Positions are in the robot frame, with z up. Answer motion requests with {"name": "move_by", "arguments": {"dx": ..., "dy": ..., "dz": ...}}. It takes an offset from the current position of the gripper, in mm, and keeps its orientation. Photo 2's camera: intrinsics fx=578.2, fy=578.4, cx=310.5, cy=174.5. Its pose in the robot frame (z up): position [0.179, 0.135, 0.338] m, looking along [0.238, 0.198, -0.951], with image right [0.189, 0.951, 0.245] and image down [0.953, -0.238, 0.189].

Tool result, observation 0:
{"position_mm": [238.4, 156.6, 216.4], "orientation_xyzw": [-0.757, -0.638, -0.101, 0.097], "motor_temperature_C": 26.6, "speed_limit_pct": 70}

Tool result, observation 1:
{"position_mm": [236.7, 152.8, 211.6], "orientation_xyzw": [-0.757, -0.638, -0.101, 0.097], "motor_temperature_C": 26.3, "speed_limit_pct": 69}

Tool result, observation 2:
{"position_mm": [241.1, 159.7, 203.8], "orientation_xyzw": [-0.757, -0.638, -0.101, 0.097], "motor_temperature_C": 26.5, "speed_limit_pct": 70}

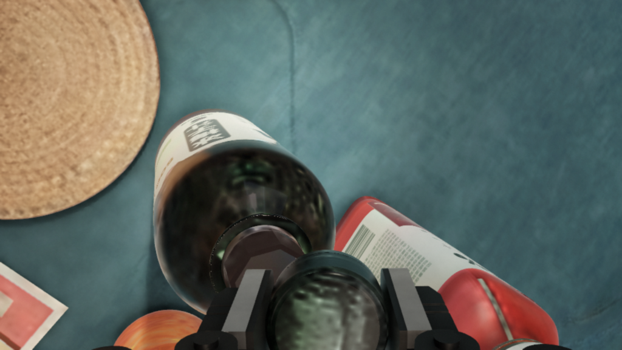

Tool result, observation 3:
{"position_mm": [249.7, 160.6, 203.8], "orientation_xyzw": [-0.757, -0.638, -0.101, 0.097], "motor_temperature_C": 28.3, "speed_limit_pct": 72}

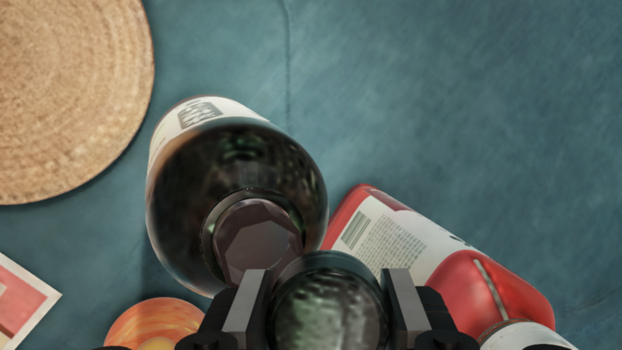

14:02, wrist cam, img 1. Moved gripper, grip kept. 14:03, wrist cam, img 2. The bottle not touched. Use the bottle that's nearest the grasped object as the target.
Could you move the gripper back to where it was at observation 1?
{"name": "move_by", "arguments": {"dx": -13.0, "dy": -7.8, "dz": 7.8}}
